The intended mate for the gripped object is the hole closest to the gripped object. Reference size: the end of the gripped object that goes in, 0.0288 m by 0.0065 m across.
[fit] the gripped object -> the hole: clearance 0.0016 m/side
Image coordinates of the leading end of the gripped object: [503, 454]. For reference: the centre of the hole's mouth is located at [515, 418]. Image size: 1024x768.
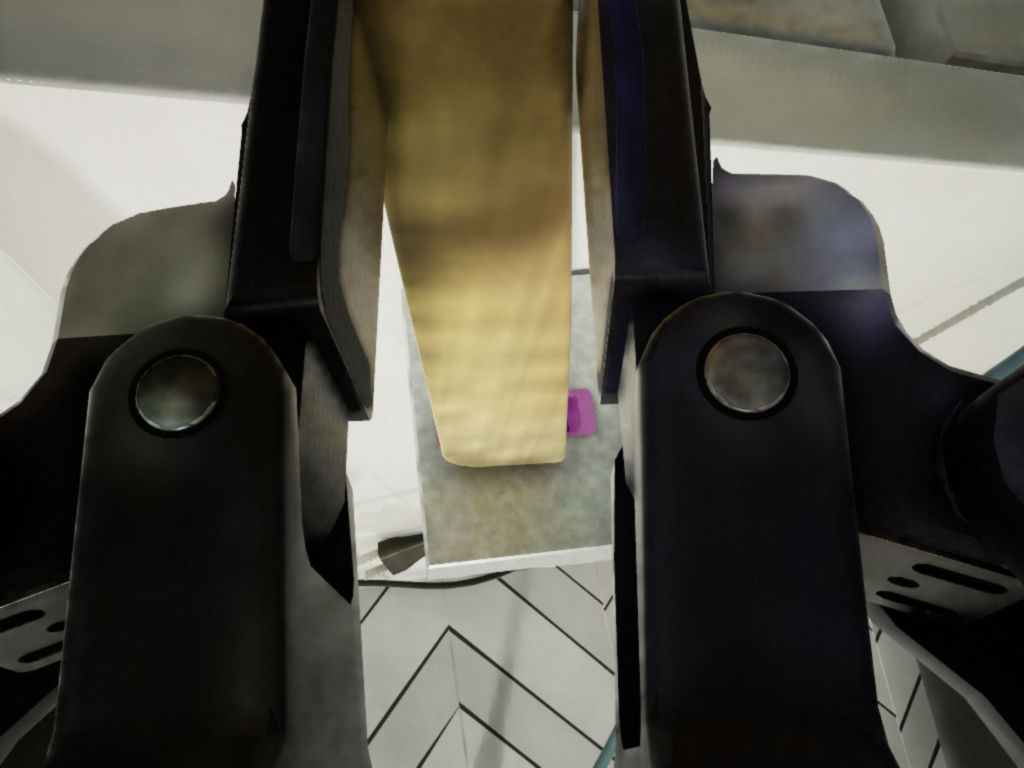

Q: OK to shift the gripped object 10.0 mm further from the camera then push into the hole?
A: Not yet. Tilt the gripped object's back end 4.8 degrees to the right, pivoting on its leading end. Turn it 5.3 degrees anticlockwise, as seen from its back end. Then make that move, and guide it straight in.

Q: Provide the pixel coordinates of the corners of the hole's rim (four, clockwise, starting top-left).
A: [448, 405], [576, 393], [582, 430], [453, 443]

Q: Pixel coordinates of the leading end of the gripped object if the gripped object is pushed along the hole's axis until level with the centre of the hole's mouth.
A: [502, 455]
